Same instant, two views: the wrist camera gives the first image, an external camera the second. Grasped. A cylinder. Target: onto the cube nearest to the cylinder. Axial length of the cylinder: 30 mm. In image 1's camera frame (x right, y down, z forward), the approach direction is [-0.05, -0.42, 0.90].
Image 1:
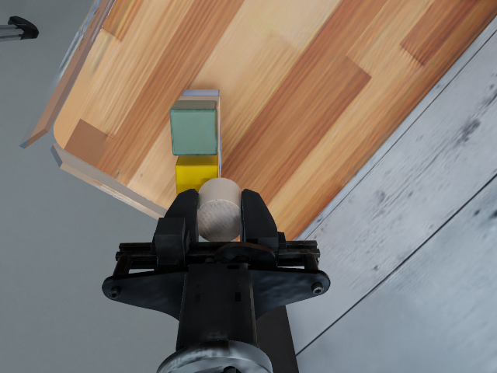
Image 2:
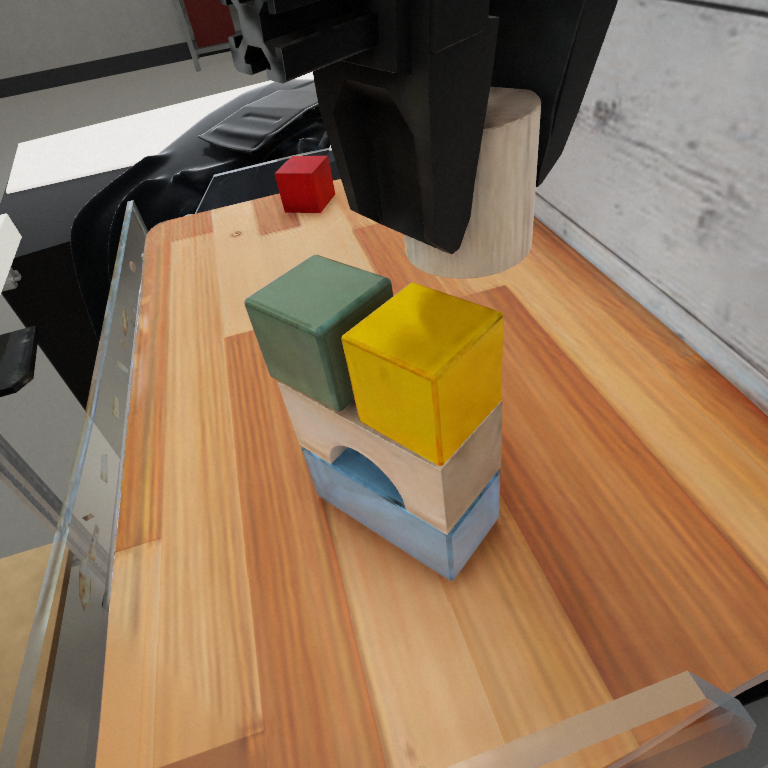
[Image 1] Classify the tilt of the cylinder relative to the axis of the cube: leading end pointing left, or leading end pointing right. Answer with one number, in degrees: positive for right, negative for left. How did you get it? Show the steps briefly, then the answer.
Leading end at x=220, y=197
30 mm back along its center line: x=219, y=222
If it were straight, that would be at x=219, y=222
The difference has a component of 0.2 px right
At about 1.79 px/mm, that's 0.2 / 1.79 = 0.1 mm
Its tail end leans asin(0.1 / 30) = 0° that way
Answer: 0
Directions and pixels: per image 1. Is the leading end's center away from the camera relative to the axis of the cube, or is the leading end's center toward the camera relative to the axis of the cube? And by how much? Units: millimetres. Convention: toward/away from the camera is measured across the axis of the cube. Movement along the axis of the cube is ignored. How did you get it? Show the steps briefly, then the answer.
Image 1: leading end at x=220, y=197, cube at x=196, y=185
Image 2: leading end at x=467, y=245, cube at x=421, y=323
Let g be the gap along the axis, d the offset away from image 1's camera, and s the offset to the right in image 1
s ≈ 15.9 mm
In image 1 it looks 5.2 mm out along the axis: 0.43 g + 0.9 d - 0.07 s = 5.2
In image 2 it looks 16.5 mm out along the axis: 0.8 g - 0.44 d + 0.41 s = 16.5
Solving: g = 12.9 mm, d = 0.8 mm
Answer: Away, 0.8 mm
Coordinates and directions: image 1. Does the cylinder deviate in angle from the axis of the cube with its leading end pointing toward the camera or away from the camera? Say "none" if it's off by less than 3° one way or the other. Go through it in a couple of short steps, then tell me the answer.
If it were straight, the cylinder would be seen about 27° from end-on
It's seen about 27° from end-on
Its tail end leans 27 - 27 = 0°
Answer: none
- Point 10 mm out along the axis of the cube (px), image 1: x=195, y=192
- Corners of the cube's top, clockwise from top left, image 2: x=337, y=336, x=411, y=278, x=506, y=310, x=434, y=379
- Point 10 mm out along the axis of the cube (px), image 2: x=418, y=287
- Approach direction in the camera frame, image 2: [0.13, 0.73, 0.67]
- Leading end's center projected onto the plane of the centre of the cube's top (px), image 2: x=468, y=293
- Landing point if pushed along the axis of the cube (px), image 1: x=220, y=189
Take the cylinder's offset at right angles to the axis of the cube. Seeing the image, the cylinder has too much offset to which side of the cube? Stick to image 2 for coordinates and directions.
The right
